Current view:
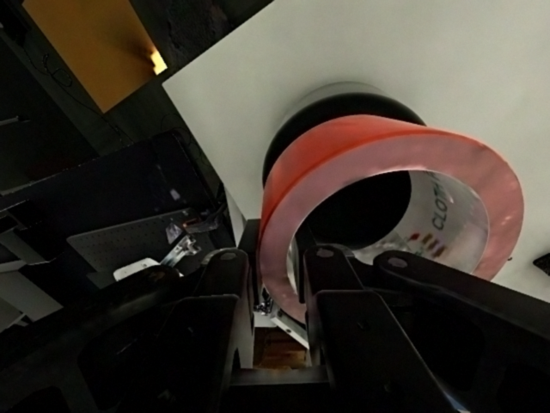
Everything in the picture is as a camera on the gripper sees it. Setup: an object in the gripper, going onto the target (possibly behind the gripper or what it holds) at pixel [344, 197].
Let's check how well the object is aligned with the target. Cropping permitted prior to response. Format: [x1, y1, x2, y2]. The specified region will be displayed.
[200, 60, 500, 360]
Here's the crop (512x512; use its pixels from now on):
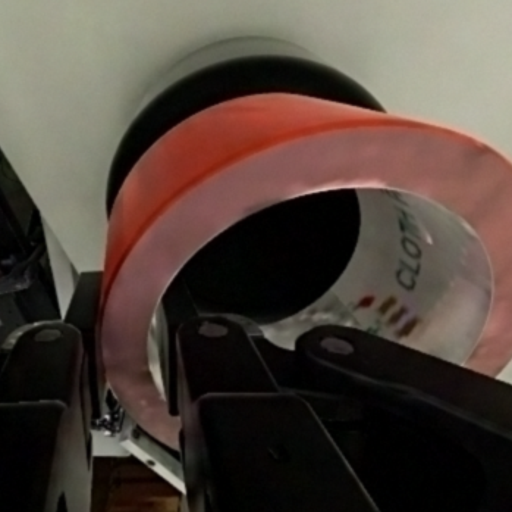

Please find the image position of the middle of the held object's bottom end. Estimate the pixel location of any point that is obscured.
[248, 246]

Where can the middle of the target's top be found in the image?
[247, 234]

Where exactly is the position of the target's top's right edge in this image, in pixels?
[370, 214]

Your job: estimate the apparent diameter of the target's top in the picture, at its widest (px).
228 px

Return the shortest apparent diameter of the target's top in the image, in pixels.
189 px

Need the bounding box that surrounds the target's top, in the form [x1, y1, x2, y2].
[143, 123, 369, 314]

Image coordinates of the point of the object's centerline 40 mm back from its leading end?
[296, 321]

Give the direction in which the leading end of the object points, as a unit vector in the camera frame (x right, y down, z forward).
[-0.01, -0.48, 0.88]

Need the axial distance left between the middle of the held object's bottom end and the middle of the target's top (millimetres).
12.5 mm

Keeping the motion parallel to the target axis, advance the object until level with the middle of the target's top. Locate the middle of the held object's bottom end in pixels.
[245, 229]

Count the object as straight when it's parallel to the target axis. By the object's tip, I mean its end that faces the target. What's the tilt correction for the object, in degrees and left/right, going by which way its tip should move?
12.2° right

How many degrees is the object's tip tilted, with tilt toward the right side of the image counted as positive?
-12.2°

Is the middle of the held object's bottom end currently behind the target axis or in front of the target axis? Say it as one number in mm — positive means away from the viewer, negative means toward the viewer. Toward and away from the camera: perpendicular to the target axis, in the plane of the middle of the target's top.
-2.0

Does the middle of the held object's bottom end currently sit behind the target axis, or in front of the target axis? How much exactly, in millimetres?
In front, 2.0 mm
